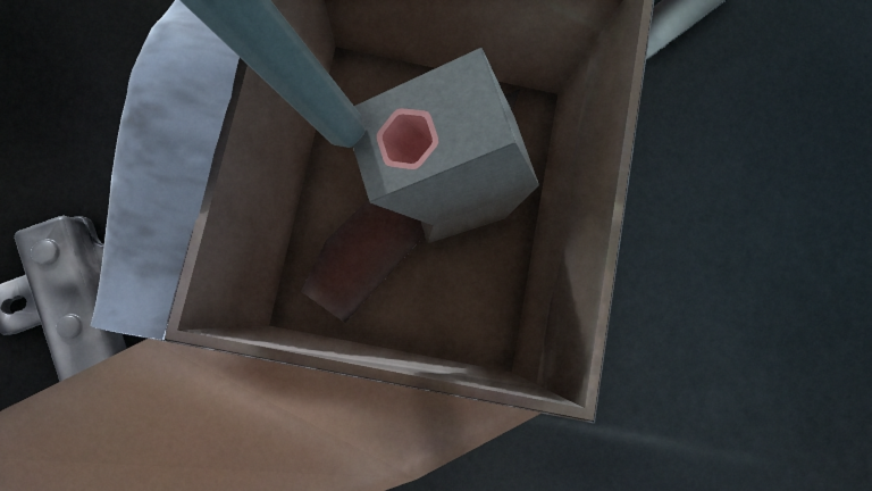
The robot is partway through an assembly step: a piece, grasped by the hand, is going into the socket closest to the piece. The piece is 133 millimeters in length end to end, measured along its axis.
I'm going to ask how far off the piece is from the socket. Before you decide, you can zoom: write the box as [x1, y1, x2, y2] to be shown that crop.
[220, 0, 450, 230]
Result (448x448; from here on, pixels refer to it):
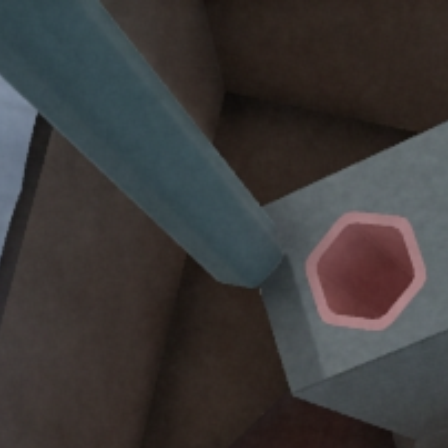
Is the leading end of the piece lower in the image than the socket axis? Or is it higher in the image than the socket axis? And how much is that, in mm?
higher, 2.5 mm
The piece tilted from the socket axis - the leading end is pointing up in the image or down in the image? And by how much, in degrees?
down, 5°
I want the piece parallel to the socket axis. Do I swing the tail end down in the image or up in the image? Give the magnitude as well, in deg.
down, 5°
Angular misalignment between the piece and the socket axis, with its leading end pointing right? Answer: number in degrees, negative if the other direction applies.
-6
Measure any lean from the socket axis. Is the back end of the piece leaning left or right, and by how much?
Right, 6°
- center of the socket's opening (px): (364, 270)
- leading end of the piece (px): (246, 252)
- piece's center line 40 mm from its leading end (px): (52, 40)
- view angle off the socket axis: 25°
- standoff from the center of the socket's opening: 2.0 mm
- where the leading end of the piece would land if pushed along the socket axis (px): (254, 258)
